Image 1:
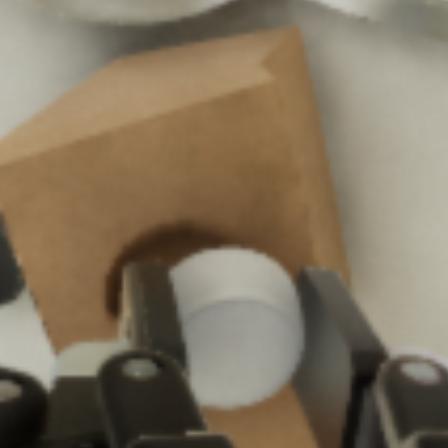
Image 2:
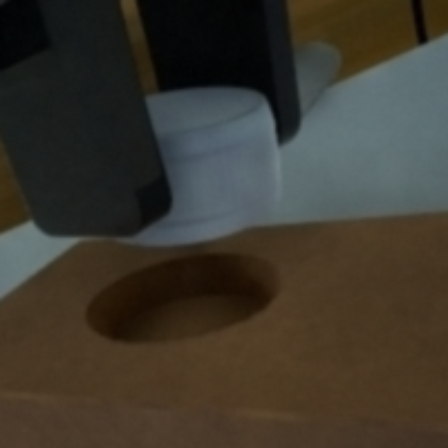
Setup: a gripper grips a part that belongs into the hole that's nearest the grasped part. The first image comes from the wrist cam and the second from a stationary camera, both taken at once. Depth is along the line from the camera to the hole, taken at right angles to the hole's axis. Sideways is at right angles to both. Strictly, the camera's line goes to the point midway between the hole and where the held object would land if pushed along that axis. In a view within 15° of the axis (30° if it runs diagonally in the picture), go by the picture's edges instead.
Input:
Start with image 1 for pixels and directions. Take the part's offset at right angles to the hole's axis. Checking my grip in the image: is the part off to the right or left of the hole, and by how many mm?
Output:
Right, 6 mm

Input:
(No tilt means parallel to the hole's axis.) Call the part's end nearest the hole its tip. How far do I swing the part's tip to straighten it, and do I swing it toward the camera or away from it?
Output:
6°, away from the camera

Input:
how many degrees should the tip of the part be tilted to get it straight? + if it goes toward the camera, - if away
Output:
-6°

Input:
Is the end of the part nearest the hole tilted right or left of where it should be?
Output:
right

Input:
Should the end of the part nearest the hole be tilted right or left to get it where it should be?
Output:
left

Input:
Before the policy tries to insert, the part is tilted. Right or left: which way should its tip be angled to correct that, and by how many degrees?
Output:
Left, 6 degrees
